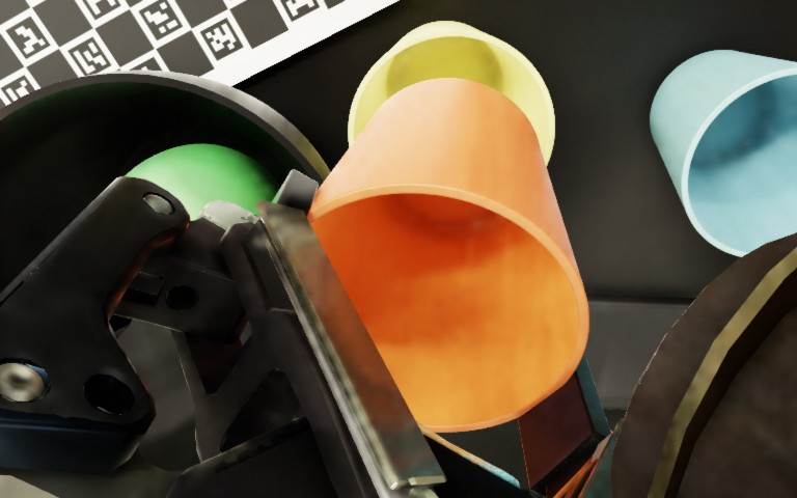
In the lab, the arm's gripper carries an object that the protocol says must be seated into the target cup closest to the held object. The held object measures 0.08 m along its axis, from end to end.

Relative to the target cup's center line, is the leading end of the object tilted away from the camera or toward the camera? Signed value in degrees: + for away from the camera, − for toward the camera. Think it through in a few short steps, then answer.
Leading end at (450, 159)
50 mm back along its center line: (434, 249)
If it were straight, that would be at (458, 224)
The difference has a component of 24.1 px away from the camera
At about 3.35 px/mm, that's 24.1 / 3.35 = 7.2 mm
Its tail end leans asin(7.2 / 50) = 8° that way, so its leading end points toward the camera
Answer: -8
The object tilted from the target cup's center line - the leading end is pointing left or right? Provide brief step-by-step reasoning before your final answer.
Leading end at (450, 159)
50 mm back along its center line: (434, 249)
If it were straight, that would be at (458, 224)
The difference has a component of 27.6 px left
At about 3.74 px/mm, that's 27.6 / 3.74 = 7.4 mm
Its tail end leans asin(7.4 / 50) = 9° that way, so its leading end points right
Answer: Right
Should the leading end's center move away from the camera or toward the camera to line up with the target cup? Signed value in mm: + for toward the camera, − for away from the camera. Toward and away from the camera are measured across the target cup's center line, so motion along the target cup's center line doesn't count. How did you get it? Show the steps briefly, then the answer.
Leading end at (450, 159), target cup at (451, 135)
Gap along the axis ≈ 38.9 mm
Pushed straight in, it lands at (446, 124)
Its miss has a component of 12.3 px toward the camera
Scale that way ≈ 2.57 px/mm
Offset = 12.3 / 2.57 = 4.8 mm
Answer: -4.8
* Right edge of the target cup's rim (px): (548, 121)
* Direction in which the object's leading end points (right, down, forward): [0.14, -0.59, 0.80]
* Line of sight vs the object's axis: 30°
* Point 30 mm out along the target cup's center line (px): (454, 163)
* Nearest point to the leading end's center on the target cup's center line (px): (456, 172)
